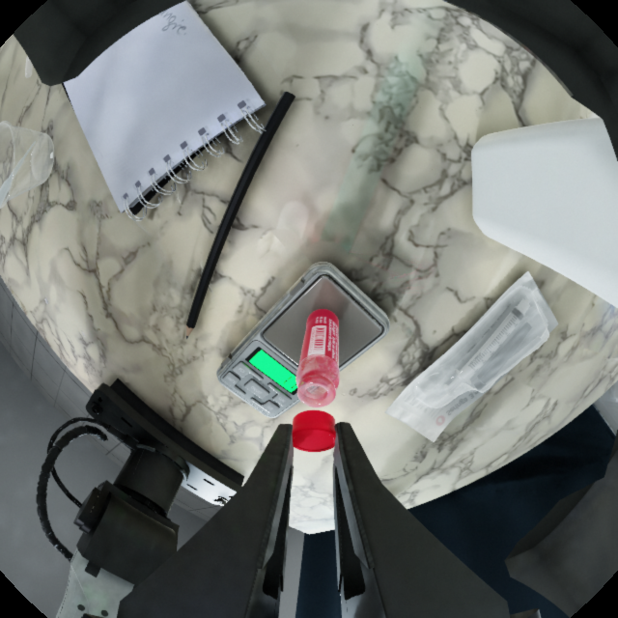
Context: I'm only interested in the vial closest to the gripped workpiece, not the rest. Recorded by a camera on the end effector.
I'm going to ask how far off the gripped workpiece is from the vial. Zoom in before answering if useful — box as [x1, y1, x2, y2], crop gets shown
[280, 350, 380, 450]
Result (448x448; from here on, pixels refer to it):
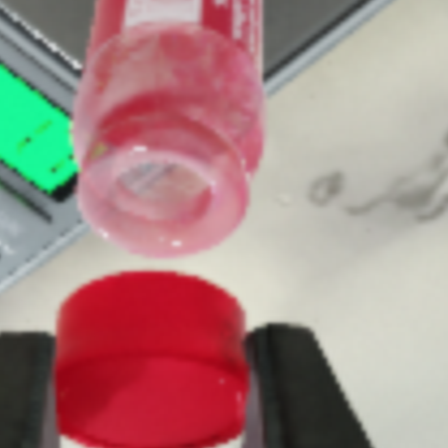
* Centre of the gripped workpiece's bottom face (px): (151, 320)
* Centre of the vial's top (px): (161, 203)
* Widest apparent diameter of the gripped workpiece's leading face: 190 px
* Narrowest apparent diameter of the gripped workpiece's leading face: 100 px
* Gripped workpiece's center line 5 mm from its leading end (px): (150, 370)
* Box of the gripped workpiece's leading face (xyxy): [56, 267, 246, 367]
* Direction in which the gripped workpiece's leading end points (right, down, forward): [0.02, -0.56, 0.83]
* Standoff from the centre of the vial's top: 11.4 mm
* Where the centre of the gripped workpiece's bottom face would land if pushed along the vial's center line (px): (160, 228)
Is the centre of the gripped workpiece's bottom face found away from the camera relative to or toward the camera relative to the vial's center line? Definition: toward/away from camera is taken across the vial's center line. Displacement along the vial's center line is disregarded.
Away
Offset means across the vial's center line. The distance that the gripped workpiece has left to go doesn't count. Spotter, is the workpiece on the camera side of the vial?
No
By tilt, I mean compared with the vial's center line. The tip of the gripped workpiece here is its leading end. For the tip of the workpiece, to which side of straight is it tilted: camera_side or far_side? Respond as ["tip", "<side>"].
["tip", "camera_side"]
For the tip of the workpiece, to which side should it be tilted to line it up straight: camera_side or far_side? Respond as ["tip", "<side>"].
["tip", "far_side"]
